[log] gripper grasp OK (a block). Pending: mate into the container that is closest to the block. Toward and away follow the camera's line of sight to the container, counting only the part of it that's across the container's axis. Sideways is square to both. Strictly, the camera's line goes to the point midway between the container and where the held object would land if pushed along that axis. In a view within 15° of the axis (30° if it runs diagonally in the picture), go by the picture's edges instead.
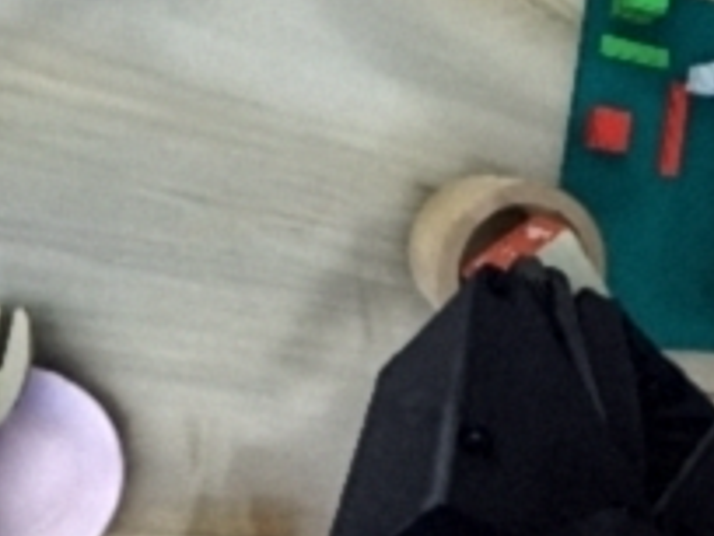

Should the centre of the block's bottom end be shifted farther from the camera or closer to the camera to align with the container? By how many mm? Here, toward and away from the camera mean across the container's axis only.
0 mm
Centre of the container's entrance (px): (526, 271)
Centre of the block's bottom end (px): (522, 280)
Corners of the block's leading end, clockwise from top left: (460, 269), (533, 216), (579, 289), (510, 343)
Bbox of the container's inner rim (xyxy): [459, 204, 588, 338]
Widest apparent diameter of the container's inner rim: 137 px
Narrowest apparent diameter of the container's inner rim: 126 px
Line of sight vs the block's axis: 22°

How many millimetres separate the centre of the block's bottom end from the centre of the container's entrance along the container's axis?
Can't tell exactly at this size: probably 0 to 15 mm. A closer look would help.
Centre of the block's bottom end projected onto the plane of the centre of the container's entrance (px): (520, 279)
